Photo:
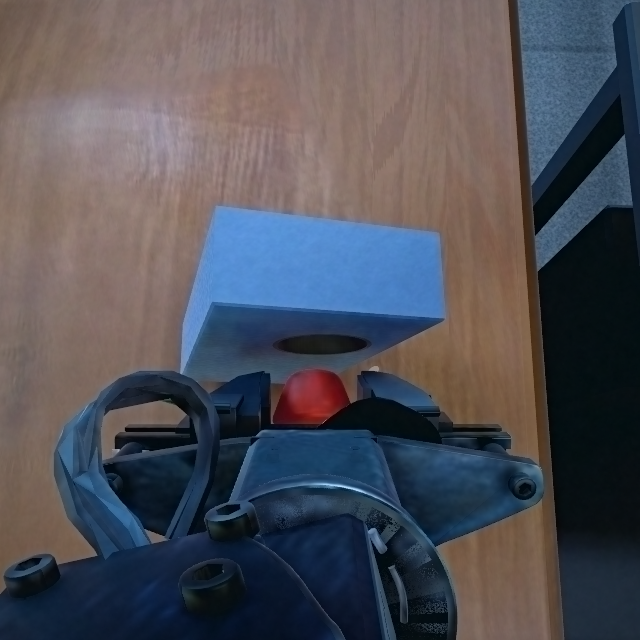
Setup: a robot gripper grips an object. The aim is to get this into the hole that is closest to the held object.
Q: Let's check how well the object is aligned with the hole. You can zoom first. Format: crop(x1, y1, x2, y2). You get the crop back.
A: crop(240, 300, 410, 470)
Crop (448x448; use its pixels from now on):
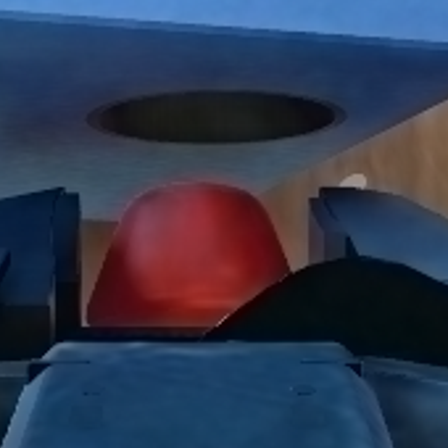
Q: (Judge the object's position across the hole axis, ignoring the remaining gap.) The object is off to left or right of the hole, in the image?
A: Left
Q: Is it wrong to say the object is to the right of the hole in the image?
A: Yes
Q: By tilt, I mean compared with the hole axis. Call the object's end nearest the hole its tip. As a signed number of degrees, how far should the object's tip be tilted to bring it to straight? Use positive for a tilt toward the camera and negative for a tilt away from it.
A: +5°
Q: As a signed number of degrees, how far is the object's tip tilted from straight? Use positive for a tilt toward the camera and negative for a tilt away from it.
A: -5°
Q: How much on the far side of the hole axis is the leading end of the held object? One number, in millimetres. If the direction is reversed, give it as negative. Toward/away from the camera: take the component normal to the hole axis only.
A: 7.7
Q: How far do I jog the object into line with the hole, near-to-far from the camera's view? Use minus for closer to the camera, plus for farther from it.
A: -7.7 mm
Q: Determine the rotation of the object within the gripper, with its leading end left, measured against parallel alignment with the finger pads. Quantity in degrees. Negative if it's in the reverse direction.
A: 0
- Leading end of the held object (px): [195, 189]
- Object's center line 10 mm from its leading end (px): [195, 270]
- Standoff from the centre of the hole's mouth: 6.9 mm
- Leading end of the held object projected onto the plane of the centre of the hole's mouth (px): [194, 133]
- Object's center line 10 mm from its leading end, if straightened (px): [196, 271]
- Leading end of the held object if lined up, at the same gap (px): [217, 177]
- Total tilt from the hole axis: 5°
